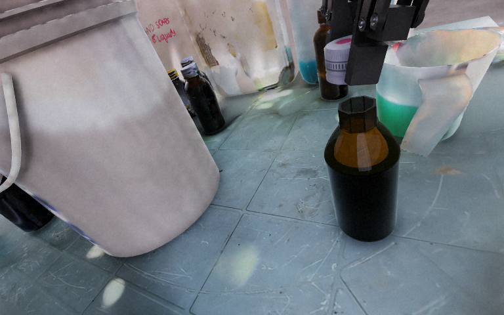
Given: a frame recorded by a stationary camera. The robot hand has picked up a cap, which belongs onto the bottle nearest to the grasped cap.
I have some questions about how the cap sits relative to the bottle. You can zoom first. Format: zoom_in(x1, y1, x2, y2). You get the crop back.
zoom_in(310, 30, 420, 140)
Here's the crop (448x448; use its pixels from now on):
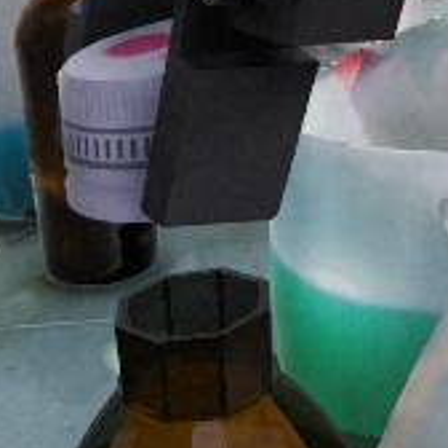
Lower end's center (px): [171, 180]
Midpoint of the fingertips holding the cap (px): [156, 167]
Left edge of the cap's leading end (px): [67, 196]
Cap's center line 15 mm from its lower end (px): [167, 72]
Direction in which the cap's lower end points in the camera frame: [0.27, 0.79, 0.56]
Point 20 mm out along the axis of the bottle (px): [182, 179]

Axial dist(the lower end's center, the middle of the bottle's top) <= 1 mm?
No
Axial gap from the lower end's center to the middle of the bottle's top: 20.5 mm
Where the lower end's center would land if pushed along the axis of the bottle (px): [181, 306]
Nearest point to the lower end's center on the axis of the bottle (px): [182, 176]

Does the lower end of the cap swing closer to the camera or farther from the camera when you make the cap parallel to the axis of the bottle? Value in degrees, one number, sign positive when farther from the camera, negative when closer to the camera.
1.3
